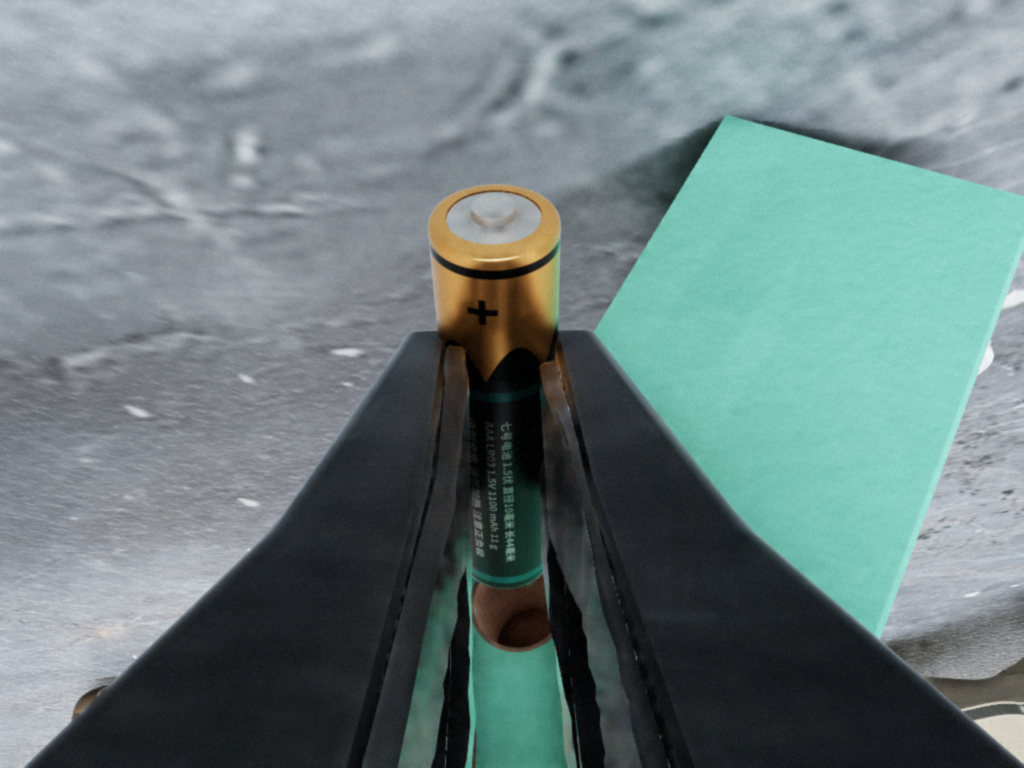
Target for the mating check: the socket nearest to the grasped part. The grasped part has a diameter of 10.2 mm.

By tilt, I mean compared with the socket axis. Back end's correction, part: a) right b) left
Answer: b
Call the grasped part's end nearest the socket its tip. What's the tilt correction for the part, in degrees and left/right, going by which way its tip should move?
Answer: 11° right
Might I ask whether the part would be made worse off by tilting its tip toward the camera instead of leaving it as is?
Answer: Yes
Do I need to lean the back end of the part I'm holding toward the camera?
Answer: Yes.
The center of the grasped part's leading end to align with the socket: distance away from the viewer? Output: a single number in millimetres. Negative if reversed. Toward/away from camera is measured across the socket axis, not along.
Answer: -1.8
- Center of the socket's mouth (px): (518, 602)
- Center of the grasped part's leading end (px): (506, 553)
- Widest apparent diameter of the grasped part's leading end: 93 px
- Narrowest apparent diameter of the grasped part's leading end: 76 px
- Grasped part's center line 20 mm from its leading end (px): (501, 428)
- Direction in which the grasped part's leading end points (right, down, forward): [0.02, 0.72, 0.69]
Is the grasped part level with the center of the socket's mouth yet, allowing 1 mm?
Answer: No
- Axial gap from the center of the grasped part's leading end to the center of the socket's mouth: 11.1 mm
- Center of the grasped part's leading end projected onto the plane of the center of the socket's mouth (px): (518, 586)
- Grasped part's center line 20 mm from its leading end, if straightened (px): (477, 474)
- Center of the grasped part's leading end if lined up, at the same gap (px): (506, 570)
